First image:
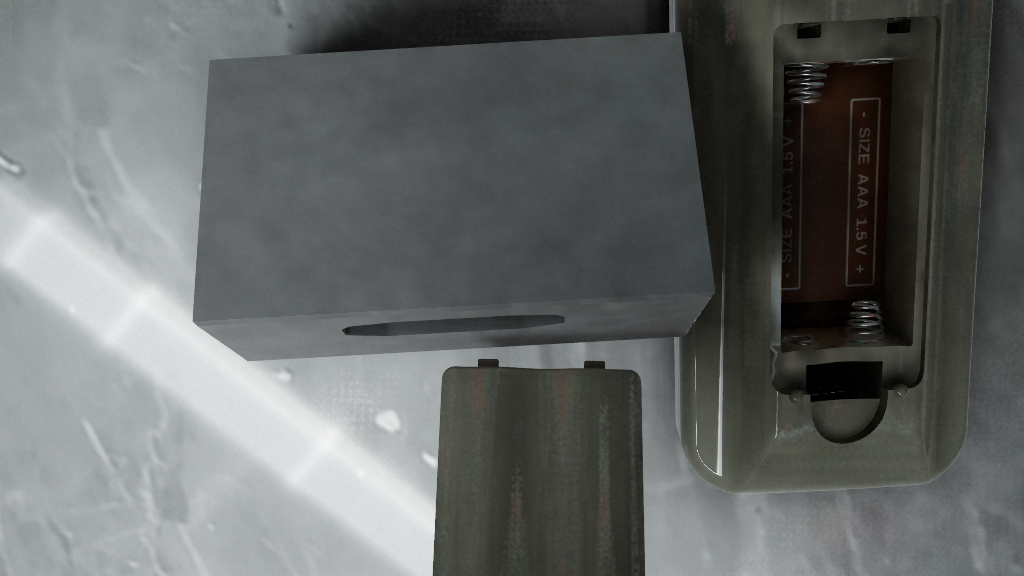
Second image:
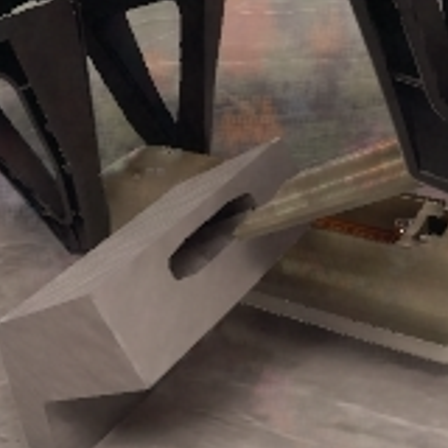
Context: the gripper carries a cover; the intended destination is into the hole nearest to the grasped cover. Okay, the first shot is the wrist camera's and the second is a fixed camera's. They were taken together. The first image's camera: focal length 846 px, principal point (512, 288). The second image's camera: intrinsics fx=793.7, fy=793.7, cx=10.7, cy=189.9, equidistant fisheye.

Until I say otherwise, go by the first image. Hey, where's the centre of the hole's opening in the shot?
(454, 325)

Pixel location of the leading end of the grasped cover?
(541, 358)

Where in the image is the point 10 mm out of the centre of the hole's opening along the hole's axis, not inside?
(456, 405)

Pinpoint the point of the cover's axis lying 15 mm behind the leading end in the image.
(539, 482)

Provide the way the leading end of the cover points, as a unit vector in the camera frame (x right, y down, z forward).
[0.02, -0.96, 0.28]

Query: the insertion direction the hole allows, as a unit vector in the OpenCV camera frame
[-0.05, -0.95, 0.31]

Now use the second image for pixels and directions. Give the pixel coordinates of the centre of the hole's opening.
(215, 234)

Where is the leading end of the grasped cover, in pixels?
(265, 207)

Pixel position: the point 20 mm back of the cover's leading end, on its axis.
(342, 181)

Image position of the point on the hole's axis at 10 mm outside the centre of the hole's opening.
(252, 220)

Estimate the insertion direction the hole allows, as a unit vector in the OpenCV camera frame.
[-0.46, 0.29, 0.84]

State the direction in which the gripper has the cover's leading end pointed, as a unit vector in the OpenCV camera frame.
[-0.41, 0.23, 0.88]

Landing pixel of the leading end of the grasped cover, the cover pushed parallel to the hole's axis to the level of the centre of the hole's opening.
(249, 213)

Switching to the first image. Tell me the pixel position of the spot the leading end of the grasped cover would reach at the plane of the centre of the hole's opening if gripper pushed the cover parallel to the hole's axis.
(539, 323)

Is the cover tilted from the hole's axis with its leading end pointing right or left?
Right

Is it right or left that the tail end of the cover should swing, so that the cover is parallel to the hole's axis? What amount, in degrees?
4.3 deg right

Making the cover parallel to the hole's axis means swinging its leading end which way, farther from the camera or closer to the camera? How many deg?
1.3 deg farther

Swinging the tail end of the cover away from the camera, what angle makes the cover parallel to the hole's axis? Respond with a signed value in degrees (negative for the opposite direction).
-1.3

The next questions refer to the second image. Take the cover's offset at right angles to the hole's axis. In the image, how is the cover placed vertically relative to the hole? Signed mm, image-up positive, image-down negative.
+1.4 mm

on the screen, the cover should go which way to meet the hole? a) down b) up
a

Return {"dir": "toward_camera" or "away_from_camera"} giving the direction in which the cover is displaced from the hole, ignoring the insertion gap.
{"dir": "away_from_camera"}

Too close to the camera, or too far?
Too far.
